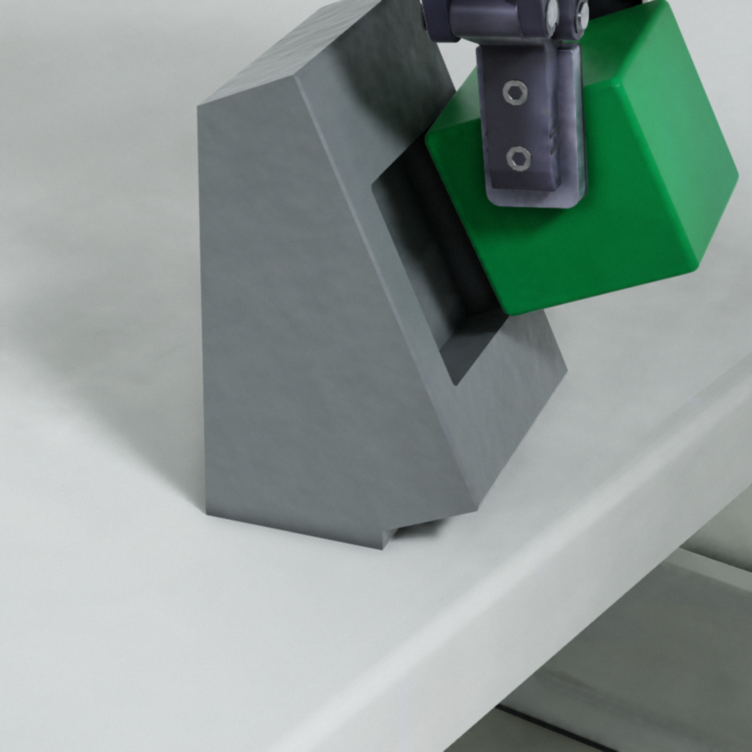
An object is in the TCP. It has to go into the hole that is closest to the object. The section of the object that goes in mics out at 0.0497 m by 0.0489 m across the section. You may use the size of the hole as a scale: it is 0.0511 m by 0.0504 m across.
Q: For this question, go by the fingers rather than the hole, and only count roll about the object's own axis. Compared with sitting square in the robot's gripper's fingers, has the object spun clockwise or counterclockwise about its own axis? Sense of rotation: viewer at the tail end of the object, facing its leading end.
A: counterclockwise
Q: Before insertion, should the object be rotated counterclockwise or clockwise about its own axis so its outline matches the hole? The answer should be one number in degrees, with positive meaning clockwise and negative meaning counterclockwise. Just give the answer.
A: 5
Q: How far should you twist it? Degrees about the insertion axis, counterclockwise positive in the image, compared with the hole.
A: -5
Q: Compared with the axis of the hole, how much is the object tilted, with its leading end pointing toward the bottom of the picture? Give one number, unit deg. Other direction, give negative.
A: 0
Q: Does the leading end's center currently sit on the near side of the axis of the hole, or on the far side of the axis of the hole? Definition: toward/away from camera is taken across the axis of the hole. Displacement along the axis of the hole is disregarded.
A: far side
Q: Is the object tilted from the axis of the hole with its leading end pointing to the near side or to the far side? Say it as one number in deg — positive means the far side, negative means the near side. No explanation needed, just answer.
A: 1
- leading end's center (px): (492, 184)
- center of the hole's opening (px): (449, 246)
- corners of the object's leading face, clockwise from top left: (481, 52), (559, 226), (504, 321), (419, 137)
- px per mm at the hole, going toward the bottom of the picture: 4.3
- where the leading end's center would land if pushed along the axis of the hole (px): (472, 190)
